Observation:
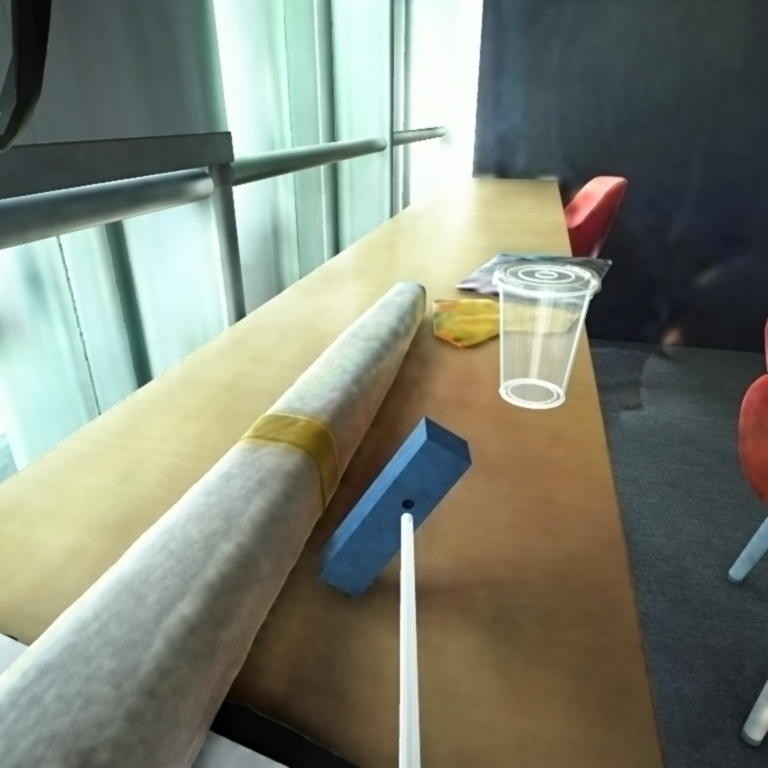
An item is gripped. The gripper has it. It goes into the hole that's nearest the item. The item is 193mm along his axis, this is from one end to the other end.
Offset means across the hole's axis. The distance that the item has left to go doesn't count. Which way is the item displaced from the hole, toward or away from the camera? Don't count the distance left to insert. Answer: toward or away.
toward
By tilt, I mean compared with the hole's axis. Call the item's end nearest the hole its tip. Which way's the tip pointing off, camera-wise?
Away from the camera.
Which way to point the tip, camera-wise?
Toward the camera.
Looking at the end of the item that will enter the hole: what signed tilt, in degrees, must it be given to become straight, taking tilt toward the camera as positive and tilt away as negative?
8°
